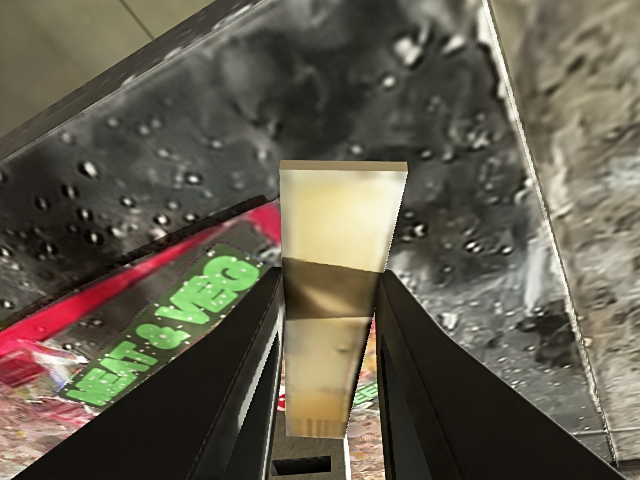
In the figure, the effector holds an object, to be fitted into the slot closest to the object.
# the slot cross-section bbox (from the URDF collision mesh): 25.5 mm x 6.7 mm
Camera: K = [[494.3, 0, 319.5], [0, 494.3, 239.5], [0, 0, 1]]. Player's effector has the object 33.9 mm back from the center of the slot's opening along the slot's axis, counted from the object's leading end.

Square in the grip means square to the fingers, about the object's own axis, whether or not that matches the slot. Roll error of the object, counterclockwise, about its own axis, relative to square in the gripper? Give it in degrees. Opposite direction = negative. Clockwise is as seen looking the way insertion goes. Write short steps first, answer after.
Across its leading end, its midline runs from (286, 432) to (344, 436)
Square in the fingers, that would run from (286, 433) to (344, 435)
So it's rolled about 1° clockwise
So: -1

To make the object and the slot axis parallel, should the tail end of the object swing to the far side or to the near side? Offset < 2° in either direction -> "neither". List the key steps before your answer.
Leading end at (315, 434)
50 mm back along its center line: (320, 373)
If it were straight, that would be at (296, 364)
The difference has a component of 15.7 px to the near side
At about 2.95 px/mm, that's 15.7 / 2.95 = 5.3 mm
Its tail end leans asin(5.3 / 50) = 6° that way, so its leading end points to the far side
So: far side

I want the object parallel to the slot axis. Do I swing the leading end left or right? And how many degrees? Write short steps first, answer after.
Leading end at (315, 434)
50 mm back along its center line: (320, 373)
If it were straight, that would be at (296, 364)
The difference has a component of 20.0 px right
At about 3.36 px/mm, that's 20.0 / 3.36 = 6.0 mm
Its tail end leans asin(6.0 / 50) = 7° that way, so its leading end points left
So: 7° right

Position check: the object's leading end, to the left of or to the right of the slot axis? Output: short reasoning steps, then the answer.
Leading end at (315, 434), slot at (301, 465)
Gap along the axis ≈ 33.9 mm
Pushed straight in, it lands at (324, 468)
Its miss has a component of 21.9 px right
Scale that way ≈ 2.4 px/mm
Offset = 21.9 / 2.4 = 9.1 mm
So: right

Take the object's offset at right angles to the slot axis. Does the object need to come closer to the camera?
No.

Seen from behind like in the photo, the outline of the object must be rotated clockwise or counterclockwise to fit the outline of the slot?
counterclockwise

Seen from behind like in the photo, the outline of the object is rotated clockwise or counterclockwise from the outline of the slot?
clockwise

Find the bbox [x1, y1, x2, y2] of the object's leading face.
[285, 428, 344, 440]

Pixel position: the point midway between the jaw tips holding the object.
(330, 288)

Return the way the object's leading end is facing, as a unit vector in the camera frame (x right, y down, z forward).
[-0.04, 0.66, 0.75]

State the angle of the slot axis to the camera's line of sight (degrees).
22

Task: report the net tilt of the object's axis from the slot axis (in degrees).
9
